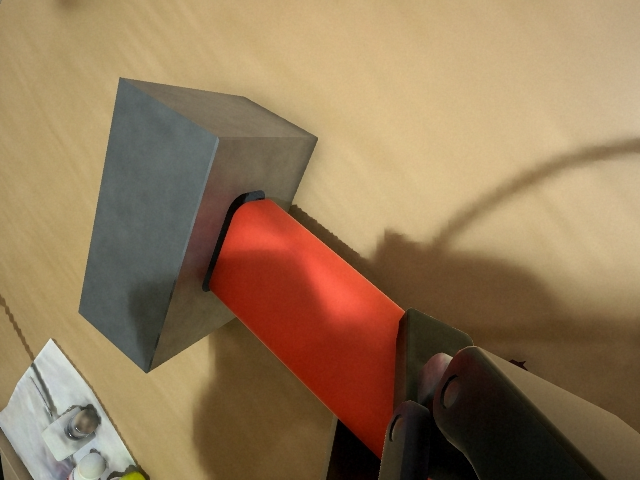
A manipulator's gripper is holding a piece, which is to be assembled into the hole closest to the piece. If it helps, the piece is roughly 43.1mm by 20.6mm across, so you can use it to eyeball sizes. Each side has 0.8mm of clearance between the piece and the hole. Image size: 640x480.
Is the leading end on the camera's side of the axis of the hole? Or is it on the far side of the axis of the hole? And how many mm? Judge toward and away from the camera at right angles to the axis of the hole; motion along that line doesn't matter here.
Far side, 1.9 mm
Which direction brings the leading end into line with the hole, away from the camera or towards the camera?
Towards
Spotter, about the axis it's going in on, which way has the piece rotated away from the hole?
Counterclockwise
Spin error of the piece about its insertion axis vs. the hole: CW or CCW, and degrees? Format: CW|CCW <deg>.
CCW 3
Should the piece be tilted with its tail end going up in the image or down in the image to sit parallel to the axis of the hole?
Up
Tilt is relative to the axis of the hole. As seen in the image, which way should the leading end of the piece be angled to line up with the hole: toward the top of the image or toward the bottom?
bottom
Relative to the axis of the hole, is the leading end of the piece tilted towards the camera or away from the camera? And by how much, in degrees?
Away, 5 deg
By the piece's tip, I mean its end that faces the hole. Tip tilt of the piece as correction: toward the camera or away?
As correction, the tip should be tilted 5° toward the camera.
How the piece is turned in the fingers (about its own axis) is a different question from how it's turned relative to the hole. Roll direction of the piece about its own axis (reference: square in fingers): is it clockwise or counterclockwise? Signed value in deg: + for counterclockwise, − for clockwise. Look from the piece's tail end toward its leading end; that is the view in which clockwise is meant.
1
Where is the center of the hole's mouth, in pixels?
(233, 242)
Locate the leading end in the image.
(240, 245)
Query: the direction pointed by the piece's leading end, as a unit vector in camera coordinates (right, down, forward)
[-0.72, -0.58, 0.38]
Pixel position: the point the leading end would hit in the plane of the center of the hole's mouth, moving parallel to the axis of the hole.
(236, 242)
